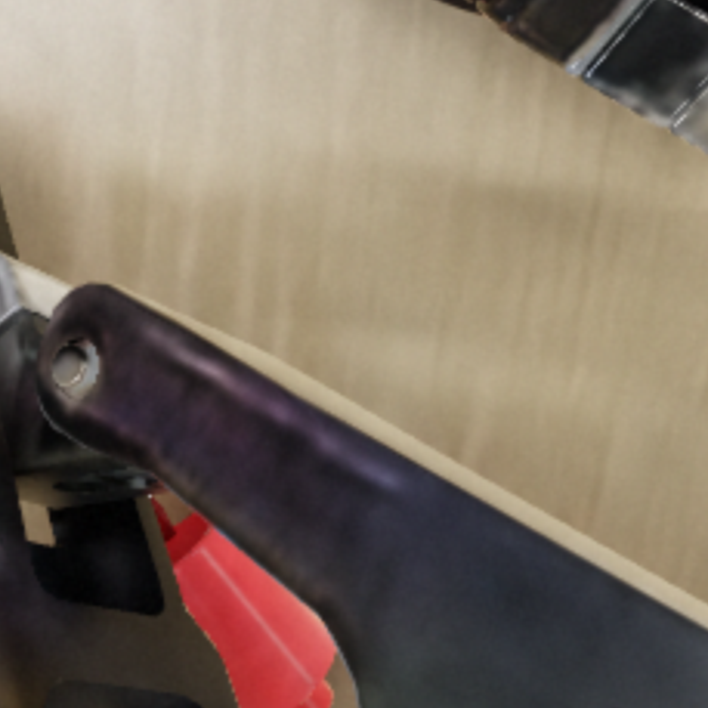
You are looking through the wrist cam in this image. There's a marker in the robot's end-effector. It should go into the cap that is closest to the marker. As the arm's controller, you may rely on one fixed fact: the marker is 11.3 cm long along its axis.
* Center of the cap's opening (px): [175, 545]
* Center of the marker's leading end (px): [169, 535]
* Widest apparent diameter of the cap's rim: 98 px
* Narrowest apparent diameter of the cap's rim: 28 px
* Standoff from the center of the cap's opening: 2 mm
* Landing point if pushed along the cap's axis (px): [179, 548]
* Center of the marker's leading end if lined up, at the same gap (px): [165, 532]
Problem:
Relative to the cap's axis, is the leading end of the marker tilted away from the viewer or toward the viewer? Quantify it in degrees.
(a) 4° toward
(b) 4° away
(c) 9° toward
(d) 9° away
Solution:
d
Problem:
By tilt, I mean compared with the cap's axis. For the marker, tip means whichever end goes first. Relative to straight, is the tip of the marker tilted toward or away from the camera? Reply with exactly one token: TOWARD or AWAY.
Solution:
AWAY
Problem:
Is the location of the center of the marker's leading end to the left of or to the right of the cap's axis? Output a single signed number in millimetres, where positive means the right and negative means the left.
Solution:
0
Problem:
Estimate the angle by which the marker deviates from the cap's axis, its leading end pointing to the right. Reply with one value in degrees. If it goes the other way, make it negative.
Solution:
4
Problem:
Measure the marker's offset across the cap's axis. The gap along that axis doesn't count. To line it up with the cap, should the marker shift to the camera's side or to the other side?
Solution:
the other side
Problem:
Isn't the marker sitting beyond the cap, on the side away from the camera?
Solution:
No
